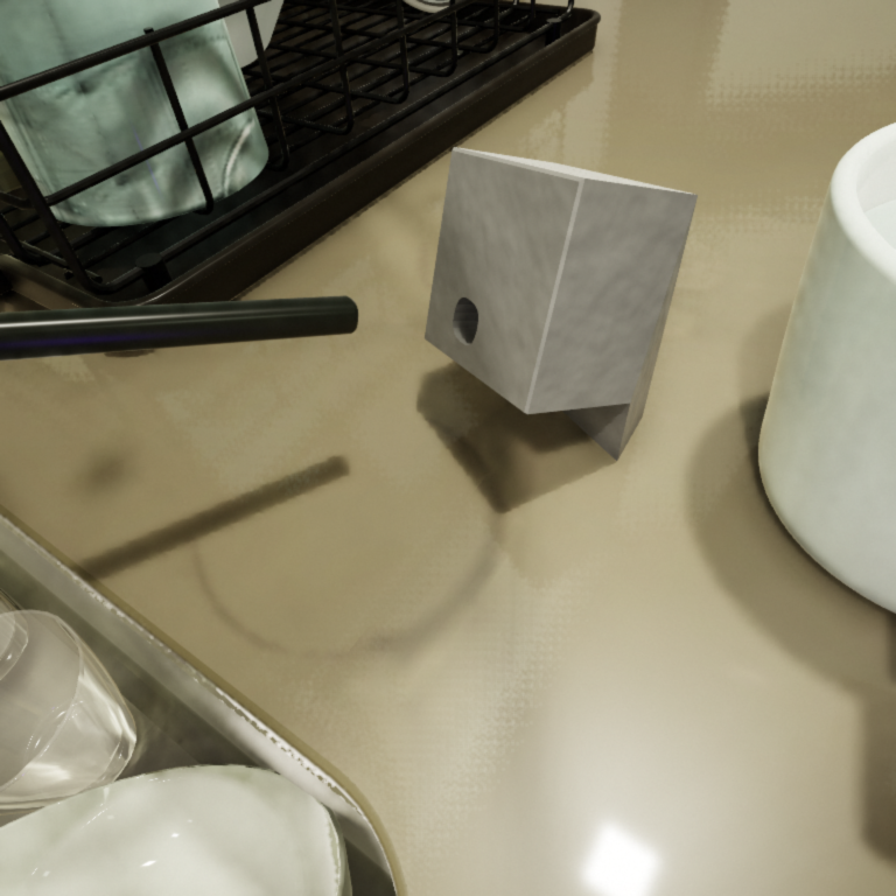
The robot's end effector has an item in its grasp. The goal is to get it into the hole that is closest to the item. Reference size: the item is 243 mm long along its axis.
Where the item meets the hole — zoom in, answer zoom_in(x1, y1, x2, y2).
zoom_in(180, 130, 510, 460)
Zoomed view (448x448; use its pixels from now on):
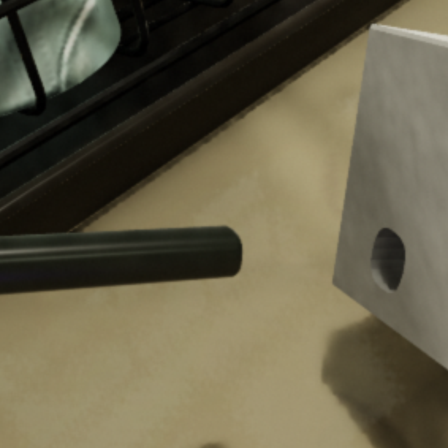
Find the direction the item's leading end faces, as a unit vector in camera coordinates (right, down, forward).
[0.85, -0.17, 0.50]
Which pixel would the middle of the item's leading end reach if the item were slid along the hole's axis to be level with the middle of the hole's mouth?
[375, 250]
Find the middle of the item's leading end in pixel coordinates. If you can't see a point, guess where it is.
[236, 250]
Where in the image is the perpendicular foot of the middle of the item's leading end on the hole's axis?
[246, 262]
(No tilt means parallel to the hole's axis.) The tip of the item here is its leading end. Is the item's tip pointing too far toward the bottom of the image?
No
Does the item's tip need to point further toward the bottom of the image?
Yes
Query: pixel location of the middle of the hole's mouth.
[387, 260]
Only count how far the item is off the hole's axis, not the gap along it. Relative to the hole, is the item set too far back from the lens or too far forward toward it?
Too far back from the lens, 3.8 mm.
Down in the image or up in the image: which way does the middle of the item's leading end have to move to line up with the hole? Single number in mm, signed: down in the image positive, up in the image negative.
1.7
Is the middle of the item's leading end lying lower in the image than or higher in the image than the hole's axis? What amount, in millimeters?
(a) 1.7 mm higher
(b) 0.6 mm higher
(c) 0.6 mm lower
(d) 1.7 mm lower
a
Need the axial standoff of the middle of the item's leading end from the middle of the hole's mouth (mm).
26.2 mm
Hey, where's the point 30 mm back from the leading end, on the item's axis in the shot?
[40, 263]
